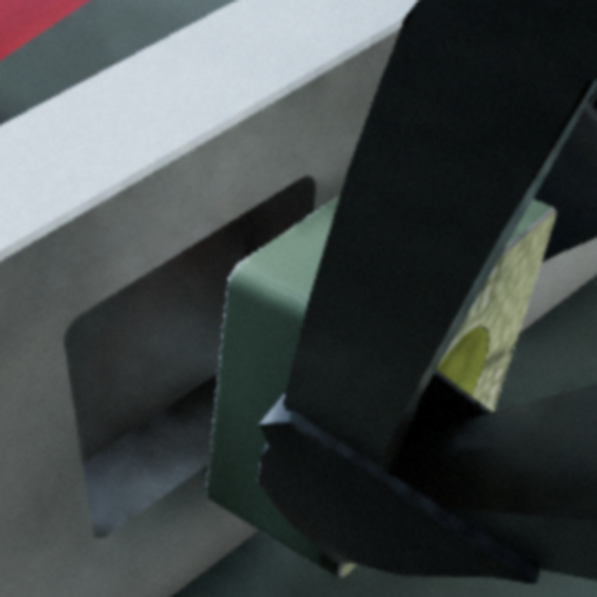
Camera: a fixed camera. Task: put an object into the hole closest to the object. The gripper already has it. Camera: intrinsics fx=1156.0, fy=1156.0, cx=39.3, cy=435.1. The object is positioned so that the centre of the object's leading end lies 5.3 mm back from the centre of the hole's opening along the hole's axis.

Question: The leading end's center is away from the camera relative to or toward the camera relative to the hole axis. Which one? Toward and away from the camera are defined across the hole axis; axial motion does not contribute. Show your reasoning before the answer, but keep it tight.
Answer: Leading end at (303, 327), hole at (200, 365)
Gap along the axis ≈ 5.3 mm
Pushed straight in, it lands at (273, 309)
Its miss has a component of 28.2 px away from the camera
Scale that way ≈ 4.05 px/mm
Offset = 28.2 / 4.05 = 7.0 mm
=> away
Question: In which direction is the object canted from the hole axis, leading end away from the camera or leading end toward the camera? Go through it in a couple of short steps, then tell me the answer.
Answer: If it were straight, the object would be seen about 61° from end-on
It's seen about 67° from end-on
Its rear end leans 67 - 61 = 6° away from the camera, so its leading end points toward the camera
=> toward
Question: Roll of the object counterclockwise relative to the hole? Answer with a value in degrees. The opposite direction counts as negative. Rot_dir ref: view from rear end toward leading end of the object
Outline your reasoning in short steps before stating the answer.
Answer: Across its leading end, its midline runs from (286, 434) to (324, 202)
Matched to the hole, that would run from (296, 424) to (312, 211)
So it's rolled about 8° clockwise
=> -8
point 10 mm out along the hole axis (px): (256, 405)
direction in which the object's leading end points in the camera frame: [-0.72, -0.46, 0.53]
